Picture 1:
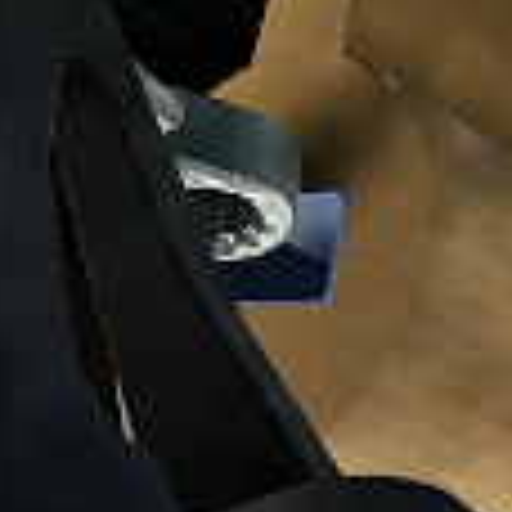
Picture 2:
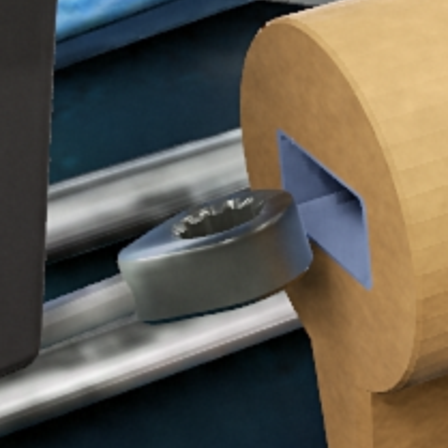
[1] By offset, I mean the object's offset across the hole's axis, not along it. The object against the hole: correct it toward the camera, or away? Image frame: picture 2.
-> toward the camera

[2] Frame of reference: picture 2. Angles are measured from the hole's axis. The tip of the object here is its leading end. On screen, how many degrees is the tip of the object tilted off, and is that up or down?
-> 4°, up

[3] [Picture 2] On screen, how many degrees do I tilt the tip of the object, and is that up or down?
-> 4°, down

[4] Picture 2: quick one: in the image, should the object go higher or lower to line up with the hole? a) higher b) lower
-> a

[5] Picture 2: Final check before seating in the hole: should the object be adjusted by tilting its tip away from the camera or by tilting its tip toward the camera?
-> It should be adjusted by tilting its tip 8° away from the camera.

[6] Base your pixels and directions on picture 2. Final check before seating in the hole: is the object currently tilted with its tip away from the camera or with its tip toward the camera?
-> It is tilted with its tip 8° toward the camera.
